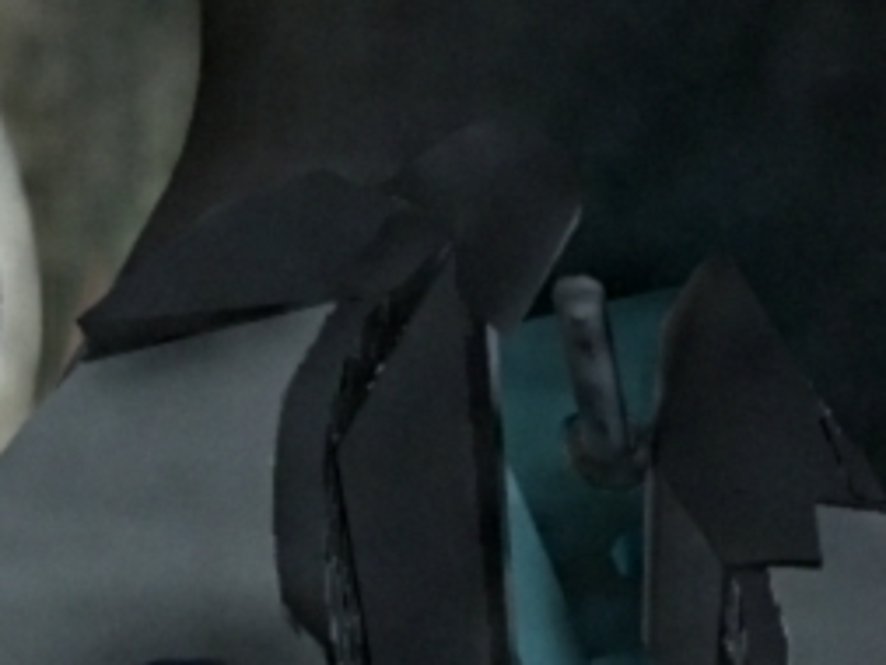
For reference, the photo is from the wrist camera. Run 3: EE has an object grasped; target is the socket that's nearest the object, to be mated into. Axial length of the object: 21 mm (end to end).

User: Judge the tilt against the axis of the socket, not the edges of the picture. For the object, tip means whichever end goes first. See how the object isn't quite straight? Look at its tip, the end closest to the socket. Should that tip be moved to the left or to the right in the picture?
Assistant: Left

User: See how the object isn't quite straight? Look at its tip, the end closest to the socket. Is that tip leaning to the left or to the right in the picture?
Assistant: Right

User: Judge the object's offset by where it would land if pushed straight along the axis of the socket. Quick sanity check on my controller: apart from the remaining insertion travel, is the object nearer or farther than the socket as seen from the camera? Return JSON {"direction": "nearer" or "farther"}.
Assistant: {"direction": "farther"}

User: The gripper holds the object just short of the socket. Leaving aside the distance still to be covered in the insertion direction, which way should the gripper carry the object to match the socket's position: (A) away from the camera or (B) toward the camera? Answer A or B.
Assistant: B

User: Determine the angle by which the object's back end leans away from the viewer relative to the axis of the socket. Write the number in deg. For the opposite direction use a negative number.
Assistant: -19.8

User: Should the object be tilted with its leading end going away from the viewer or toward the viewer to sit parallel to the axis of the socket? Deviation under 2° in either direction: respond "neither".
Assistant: Toward

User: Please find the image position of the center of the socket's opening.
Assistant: (667, 555)

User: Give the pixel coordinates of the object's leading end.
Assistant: (611, 458)

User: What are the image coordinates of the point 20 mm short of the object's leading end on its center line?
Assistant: (579, 301)

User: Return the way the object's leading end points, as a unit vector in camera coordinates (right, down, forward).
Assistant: [0.13, 0.61, 0.78]

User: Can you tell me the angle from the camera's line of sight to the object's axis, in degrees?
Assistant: 35.2°

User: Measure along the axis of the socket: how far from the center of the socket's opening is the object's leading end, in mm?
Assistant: 6.9 mm

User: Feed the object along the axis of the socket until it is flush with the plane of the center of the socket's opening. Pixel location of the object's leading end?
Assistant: (619, 525)

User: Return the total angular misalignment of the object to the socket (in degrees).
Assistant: 20.0°
